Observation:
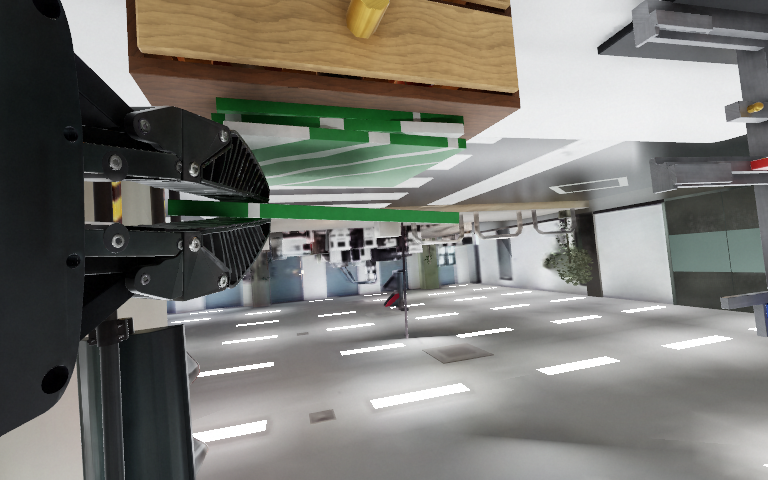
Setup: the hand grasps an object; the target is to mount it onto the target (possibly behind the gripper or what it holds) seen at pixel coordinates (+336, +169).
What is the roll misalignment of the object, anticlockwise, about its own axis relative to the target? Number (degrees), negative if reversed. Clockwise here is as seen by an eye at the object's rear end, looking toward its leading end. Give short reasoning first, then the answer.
Across its leading end, its midline runs from (186, 202) to (412, 212)
Matched to the target, that would run from (186, 202) to (413, 212)
So it's rolled about 0°
Answer: 0

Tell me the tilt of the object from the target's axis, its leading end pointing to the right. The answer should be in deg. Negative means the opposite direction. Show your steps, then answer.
Leading end at (313, 208)
10 mm back along its center line: (313, 222)
If it were straight, that would be at (314, 222)
The difference has a component of 1.4 px to the left
At about 1.52 px/mm, that's 1.4 / 1.52 = 0.9 mm
Its rear end leans asin(0.9 / 10) = 5° that way, so its leading end points to the right
Answer: 5

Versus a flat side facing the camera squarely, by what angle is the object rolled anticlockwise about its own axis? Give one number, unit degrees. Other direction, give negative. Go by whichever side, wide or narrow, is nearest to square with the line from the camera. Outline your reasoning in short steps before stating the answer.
Across its leading end, its midline runs from (186, 202) to (412, 212)
Square to the camera, that would run from (192, 203) to (420, 212)
So it's rolled about 12° clockwise
Answer: -12

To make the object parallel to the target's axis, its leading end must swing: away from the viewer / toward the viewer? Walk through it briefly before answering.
If it were straight, the object would be seen about 81° from end-on
It's seen about 89° from end-on
Its rear end leans 89 - 81 = 8° away from the viewer, so its leading end points toward the viewer
Answer: Away

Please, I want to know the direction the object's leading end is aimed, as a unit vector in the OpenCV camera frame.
[0.03, -1.00, -0.06]

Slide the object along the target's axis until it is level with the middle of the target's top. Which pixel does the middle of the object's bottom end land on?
(310, 160)

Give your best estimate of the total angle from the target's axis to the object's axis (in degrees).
9°

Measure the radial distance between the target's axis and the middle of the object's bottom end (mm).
30.2 mm
